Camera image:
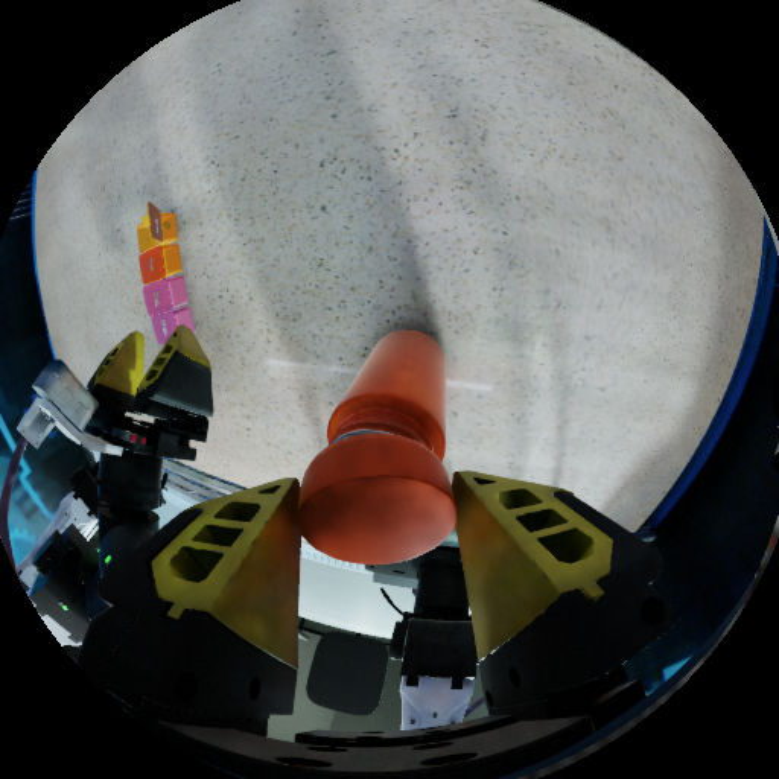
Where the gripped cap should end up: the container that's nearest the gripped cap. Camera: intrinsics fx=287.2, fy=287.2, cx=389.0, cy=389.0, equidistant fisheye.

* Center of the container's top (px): (375, 474)
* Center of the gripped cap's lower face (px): (375, 488)
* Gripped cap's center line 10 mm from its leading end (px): (376, 510)
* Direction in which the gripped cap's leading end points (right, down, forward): [-0.08, -0.48, 0.88]
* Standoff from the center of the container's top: 9 mm
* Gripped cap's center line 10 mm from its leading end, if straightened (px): (369, 509)
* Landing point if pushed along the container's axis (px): (380, 471)

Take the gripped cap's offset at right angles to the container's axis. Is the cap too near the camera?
Yes

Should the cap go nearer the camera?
No

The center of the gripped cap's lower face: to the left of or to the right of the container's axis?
Right

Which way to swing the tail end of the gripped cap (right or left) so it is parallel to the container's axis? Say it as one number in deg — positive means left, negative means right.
14

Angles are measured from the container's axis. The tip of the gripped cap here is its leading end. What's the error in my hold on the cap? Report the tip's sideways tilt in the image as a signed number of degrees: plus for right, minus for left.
-14°

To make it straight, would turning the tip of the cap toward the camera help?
Yes

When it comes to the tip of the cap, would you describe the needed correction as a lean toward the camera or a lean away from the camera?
Toward
